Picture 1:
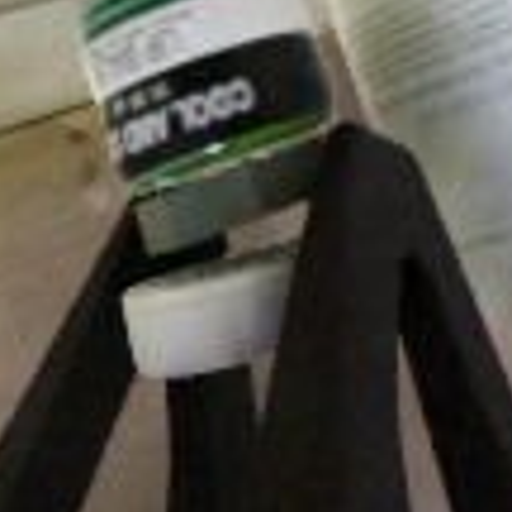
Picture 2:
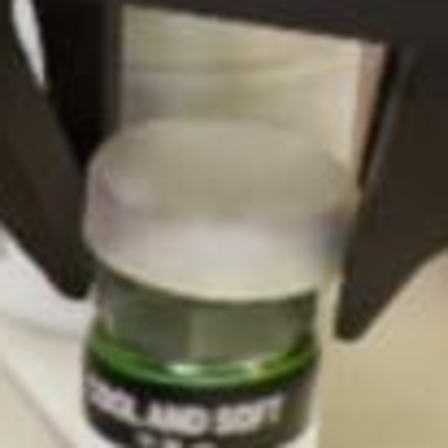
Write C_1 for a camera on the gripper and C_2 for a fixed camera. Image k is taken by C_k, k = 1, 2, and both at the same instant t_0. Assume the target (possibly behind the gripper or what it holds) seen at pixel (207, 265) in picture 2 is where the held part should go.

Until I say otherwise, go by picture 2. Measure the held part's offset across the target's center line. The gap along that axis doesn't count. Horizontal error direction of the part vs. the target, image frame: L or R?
R
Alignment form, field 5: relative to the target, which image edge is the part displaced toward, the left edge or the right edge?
Right edge
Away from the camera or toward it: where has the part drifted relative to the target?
Toward it
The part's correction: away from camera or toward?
Away from the camera.
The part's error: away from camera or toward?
Toward the camera.
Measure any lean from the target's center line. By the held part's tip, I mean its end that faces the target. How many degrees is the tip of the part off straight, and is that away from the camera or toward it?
5°, away from the camera
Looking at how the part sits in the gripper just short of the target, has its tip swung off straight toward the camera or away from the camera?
Its tip has swung 5° away from the camera.
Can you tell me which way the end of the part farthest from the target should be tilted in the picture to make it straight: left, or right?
Left
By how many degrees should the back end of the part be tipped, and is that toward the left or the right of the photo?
3°, toward the left.
